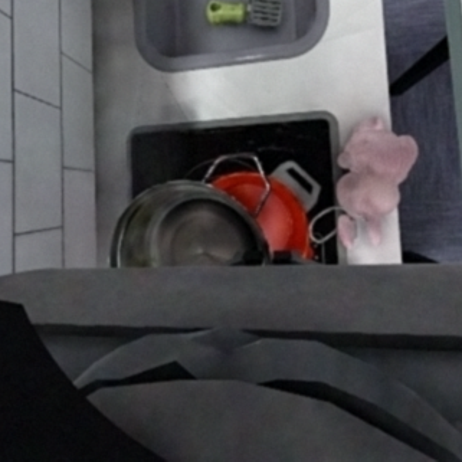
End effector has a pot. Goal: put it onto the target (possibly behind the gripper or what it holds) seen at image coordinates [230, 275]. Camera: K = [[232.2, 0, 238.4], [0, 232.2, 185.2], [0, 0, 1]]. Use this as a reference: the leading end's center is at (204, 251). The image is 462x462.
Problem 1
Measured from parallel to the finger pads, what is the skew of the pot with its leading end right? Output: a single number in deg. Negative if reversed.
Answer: 4

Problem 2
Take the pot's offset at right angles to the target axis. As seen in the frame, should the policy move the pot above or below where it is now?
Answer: Below

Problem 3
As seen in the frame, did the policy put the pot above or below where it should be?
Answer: Above

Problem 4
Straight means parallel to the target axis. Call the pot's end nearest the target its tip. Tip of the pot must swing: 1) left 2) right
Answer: 1

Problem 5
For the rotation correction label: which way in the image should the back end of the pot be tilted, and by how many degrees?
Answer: Right, 6°

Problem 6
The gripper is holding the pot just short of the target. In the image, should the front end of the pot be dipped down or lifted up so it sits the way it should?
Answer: down

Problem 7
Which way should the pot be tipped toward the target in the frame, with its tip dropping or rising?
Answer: dropping

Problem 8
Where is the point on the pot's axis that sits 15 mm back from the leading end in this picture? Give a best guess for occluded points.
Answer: (195, 259)

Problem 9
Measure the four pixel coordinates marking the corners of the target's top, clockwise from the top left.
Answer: (130, 133), (330, 117), (349, 441), (137, 423)

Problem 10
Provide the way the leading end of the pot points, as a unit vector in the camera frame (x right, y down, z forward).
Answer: [0.22, -0.06, 0.97]

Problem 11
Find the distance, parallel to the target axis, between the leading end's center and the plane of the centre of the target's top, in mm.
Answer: Can't tell exactly at this size: probably 30 to 52 mm. A closer look would help.

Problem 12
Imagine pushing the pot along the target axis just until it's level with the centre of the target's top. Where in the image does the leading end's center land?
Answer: (218, 238)

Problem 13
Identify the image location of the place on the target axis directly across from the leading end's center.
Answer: (219, 299)
